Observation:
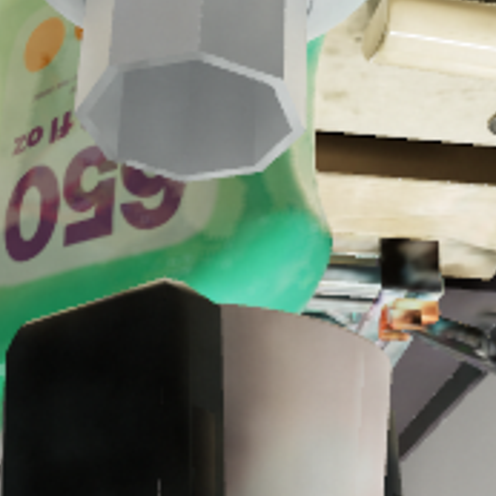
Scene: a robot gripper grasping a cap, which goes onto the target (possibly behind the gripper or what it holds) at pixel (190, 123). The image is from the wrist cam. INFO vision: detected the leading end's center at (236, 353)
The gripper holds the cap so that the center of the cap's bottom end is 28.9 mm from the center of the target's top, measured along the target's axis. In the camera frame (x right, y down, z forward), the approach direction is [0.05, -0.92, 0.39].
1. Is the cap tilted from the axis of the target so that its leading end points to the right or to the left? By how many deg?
right, 4 degrees
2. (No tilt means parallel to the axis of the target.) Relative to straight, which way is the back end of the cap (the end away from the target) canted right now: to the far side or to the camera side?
Far side
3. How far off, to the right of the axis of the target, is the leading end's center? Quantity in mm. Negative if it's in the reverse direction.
6
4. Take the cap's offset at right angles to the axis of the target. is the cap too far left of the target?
no
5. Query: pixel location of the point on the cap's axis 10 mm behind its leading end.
(227, 445)
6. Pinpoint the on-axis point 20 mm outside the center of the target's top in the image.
(182, 277)
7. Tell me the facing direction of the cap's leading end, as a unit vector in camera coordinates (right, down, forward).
[0.12, -0.94, 0.31]
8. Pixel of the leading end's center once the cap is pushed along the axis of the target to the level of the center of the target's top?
(244, 123)
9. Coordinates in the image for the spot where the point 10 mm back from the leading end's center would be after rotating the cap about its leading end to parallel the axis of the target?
(234, 443)
